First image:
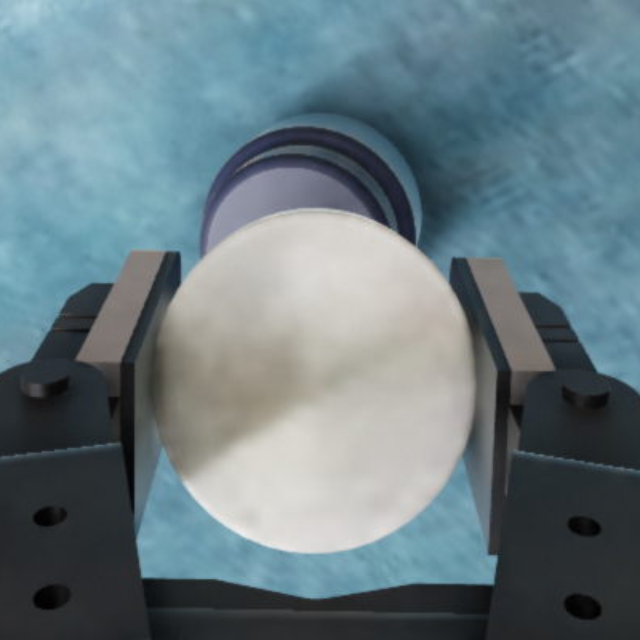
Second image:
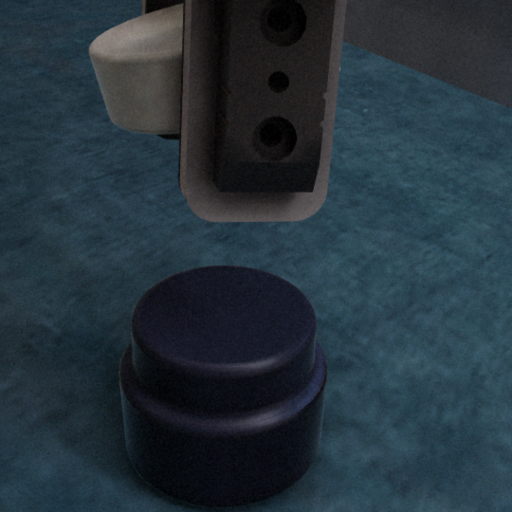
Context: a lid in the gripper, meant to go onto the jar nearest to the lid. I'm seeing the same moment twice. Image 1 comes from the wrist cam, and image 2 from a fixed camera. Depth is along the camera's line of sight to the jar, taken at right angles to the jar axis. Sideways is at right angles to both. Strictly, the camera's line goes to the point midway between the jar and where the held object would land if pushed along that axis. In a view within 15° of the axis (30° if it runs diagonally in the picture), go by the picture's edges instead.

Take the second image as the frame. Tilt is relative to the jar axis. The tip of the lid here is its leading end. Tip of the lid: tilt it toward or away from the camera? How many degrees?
Away, 7°

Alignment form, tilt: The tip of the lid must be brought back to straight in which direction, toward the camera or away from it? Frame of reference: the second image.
The tip must be brought back 7° away from the camera.

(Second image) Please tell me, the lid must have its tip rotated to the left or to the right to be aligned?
To the left.

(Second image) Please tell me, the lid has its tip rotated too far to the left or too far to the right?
Too far to the right.

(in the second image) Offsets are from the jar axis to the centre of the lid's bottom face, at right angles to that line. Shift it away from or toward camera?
Toward

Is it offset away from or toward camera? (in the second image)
Away

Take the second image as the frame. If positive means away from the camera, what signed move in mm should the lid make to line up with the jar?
-10.7 mm
